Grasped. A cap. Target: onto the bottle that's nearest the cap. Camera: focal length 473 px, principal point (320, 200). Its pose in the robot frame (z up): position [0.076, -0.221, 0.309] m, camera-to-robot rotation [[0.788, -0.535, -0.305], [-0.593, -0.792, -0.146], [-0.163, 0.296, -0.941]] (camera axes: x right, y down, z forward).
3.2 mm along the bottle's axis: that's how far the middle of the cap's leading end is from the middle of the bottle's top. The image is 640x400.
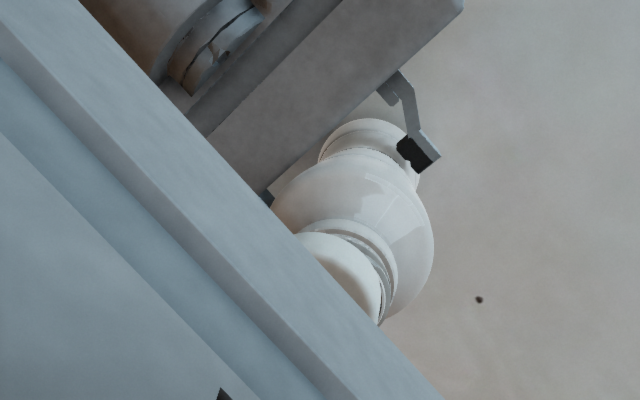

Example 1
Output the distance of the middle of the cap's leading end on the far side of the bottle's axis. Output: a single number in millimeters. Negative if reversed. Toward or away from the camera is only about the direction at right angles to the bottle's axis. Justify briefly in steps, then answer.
Leading end at (316, 291), bottle at (331, 299)
Gap along the axis ≈ 3.2 mm
Pushed straight on, it lands at (318, 286)
Its miss has a component of 7.7 px towards the camera
Scale that way ≈ 2.87 px/mm
Offset = 7.7 / 2.87 = 2.7 mm
Answer: -2.7
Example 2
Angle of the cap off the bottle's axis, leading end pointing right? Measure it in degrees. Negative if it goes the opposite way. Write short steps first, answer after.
Leading end at (316, 291)
10 mm back along its center line: (309, 308)
If it were straight, that would be at (310, 308)
The difference has a component of 0.6 px left
At about 3.56 px/mm, that's 0.6 / 3.56 = 0.2 mm
Its back end leans asin(0.2 / 10) = 1° that way, so its leading end points right
Answer: 1
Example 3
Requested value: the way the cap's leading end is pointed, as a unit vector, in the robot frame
[0.01, -0.02, -1.00]
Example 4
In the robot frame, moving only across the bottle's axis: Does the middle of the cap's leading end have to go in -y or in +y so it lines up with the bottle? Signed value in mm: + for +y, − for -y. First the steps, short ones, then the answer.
Move right ≈ 4.9 mm, along [0.61, -0.79, 0.00]
Move away from the camera ≈ 2.7 mm, along [-0.79, -0.61, 0.00]
y: 4.9 × -0.79 + 2.7 × -0.61 = -5.5 mm
Answer: -5.5
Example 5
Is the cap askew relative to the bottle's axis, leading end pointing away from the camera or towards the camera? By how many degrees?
0°
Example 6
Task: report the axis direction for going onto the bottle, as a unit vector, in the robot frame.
[0.00, 0.00, -1.00]
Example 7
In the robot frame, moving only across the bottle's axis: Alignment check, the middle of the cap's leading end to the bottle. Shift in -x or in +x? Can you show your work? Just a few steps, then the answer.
Move right ≈ 4.9 mm, along [0.61, -0.79, 0.00]
Move away from the camera ≈ 2.7 mm, along [-0.79, -0.61, 0.00]
x: 4.9 × 0.61 + 2.7 × -0.79 = 0.9 mm
Answer: +x
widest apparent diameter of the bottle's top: 108 px
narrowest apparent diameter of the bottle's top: 94 px
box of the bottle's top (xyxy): [278, 249, 385, 345]
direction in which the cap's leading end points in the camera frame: [0.18, -0.29, 0.94]
